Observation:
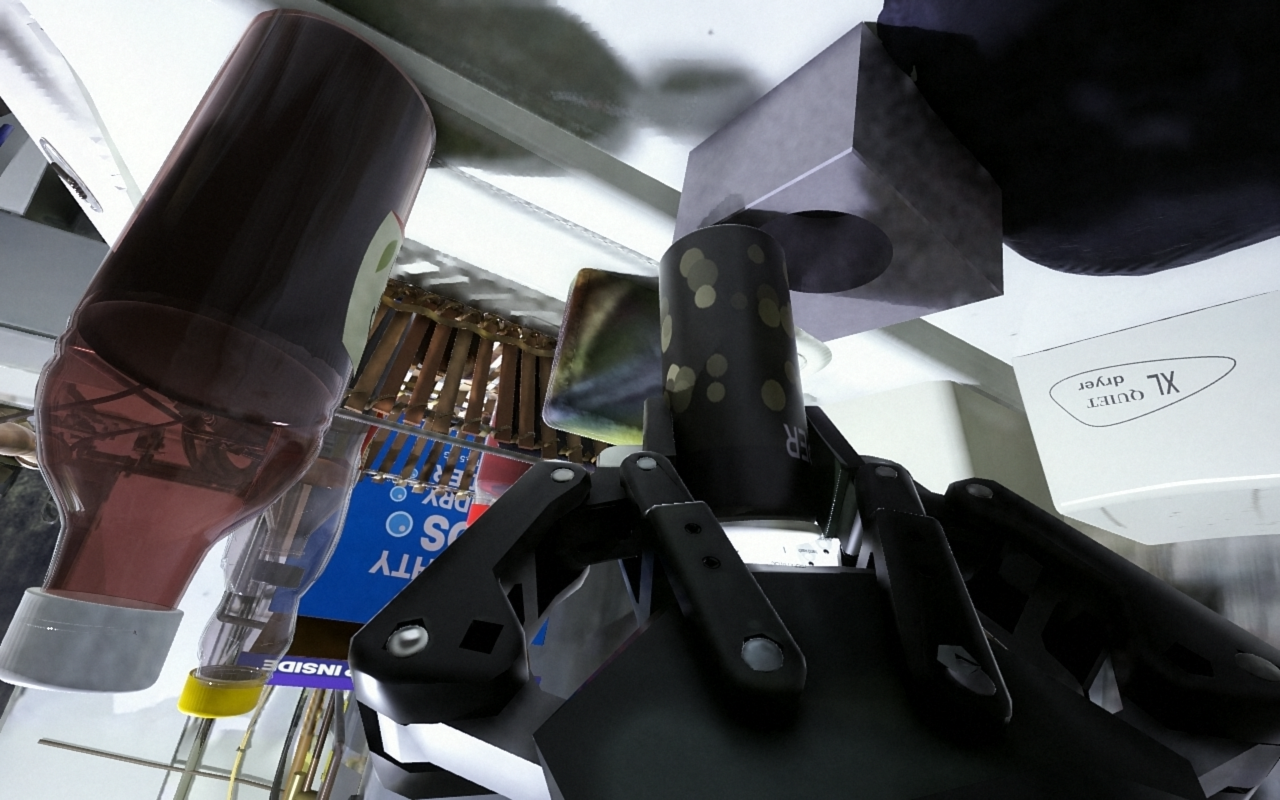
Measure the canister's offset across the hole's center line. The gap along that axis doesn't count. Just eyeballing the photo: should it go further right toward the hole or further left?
It should go further right.

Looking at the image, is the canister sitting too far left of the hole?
Yes

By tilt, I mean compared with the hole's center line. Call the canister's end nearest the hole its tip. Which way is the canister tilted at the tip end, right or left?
Left
